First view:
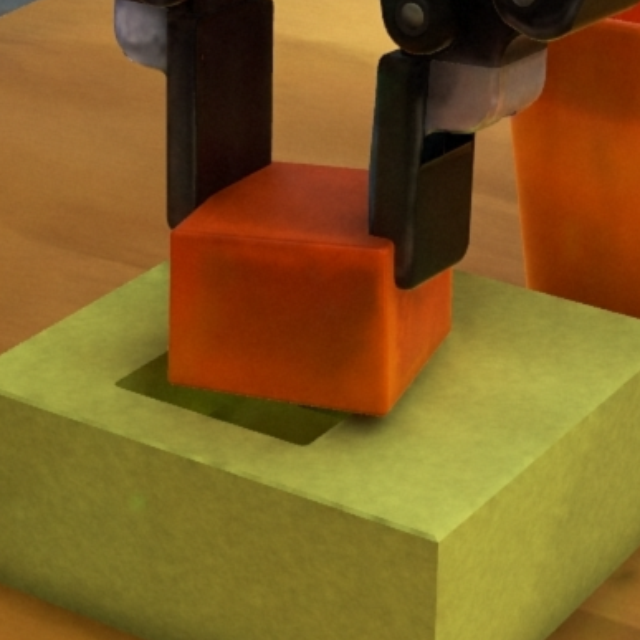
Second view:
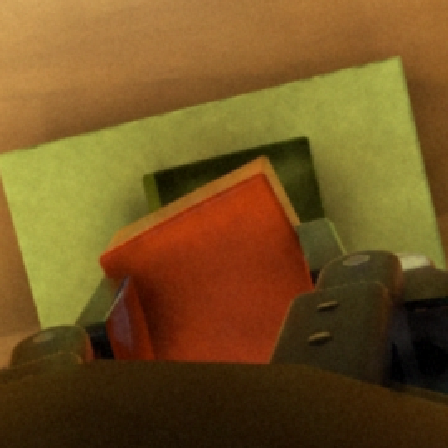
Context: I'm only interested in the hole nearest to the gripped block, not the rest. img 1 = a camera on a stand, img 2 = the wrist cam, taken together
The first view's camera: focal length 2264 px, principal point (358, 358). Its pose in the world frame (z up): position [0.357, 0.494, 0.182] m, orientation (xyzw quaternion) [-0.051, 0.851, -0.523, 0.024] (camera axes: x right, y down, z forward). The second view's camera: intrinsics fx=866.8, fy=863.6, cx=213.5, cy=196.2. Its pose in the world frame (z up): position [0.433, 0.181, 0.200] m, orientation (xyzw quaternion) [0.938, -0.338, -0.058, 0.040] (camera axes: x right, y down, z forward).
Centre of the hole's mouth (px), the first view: (273, 370)
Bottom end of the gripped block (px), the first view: (313, 358)
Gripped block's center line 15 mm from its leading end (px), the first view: (313, 275)
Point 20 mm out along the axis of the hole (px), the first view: (272, 261)
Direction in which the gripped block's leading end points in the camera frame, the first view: [-0.01, 0.91, 0.41]
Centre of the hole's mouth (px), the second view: (242, 237)
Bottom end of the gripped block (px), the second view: (228, 265)
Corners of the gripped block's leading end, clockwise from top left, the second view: (114, 231), (265, 153), (341, 299), (192, 372)
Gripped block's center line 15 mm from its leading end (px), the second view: (225, 281)
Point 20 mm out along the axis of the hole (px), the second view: (237, 253)
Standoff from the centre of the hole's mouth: 1.3 mm
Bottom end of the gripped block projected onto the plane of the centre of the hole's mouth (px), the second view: (228, 264)
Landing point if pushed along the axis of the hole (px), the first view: (313, 365)
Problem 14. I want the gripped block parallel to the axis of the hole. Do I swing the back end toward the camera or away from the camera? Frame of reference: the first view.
Toward
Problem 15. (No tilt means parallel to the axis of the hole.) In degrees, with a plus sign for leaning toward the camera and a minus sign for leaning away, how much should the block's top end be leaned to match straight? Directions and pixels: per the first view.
+3°
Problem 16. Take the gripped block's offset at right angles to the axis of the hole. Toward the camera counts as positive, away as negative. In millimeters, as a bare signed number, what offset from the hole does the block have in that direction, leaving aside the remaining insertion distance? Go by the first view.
-1.8
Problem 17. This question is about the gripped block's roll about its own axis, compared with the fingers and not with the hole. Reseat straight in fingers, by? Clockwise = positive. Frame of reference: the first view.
+13°
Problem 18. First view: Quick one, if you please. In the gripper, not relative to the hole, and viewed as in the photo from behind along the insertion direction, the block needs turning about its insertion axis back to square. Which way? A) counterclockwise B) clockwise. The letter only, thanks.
B
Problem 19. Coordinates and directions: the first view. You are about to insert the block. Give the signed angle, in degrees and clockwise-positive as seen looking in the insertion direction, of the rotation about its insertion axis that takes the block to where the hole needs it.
+14°
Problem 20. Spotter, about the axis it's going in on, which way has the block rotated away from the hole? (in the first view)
Counterclockwise
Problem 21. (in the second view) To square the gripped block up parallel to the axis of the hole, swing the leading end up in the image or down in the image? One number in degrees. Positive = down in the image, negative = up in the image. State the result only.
+2
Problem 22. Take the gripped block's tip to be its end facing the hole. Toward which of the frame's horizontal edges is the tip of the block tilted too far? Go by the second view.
Toward the top edge
